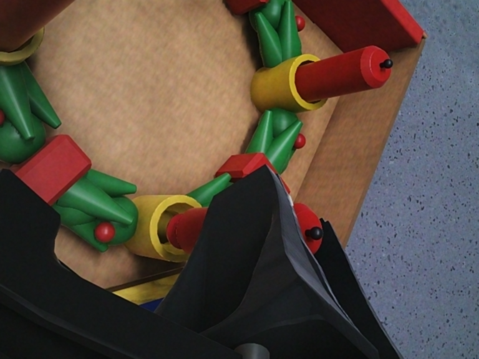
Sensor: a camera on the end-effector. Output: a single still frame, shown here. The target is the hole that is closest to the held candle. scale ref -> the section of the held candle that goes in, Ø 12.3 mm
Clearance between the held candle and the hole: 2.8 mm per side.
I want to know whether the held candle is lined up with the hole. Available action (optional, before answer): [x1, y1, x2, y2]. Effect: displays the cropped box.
[110, 190, 210, 290]
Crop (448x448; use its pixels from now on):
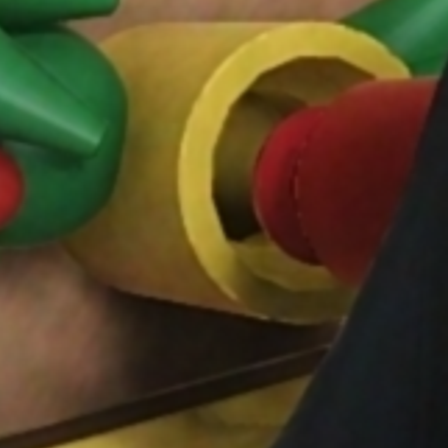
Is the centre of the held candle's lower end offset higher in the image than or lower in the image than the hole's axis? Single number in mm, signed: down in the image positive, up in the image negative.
1.0
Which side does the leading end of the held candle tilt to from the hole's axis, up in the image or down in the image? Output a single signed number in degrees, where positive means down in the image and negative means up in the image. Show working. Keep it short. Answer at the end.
Leading end at [311, 185]
10 mm back along its center line: [385, 186]
If it were straight, that would be at [377, 192]
The difference has a component of 6.1 px up in the image
At about 13.53 px/mm, that's 6.1 / 13.53 = 0.5 mm
Its tail end leans asin(0.5 / 10) = 3° that way, so its leading end points down in the image
So: 3
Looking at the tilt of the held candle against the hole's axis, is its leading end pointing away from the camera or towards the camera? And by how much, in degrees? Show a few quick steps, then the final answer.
If it were straight, the held candle would be seen about 30° from end-on
It's seen about 33° from end-on
Its tail end leans 33 - 30 = 3° away from the camera, so its leading end points towards the camera
So: 3° towards
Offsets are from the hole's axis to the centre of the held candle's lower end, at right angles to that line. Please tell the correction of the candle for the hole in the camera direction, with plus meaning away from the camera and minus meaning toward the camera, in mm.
+2.7 mm
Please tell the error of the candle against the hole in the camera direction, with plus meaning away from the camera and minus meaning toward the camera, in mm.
-2.7 mm
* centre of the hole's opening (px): [315, 172]
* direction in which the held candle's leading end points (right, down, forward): [-0.63, 0.06, 0.77]
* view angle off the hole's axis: 30°
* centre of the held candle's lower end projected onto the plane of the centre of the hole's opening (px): [284, 182]
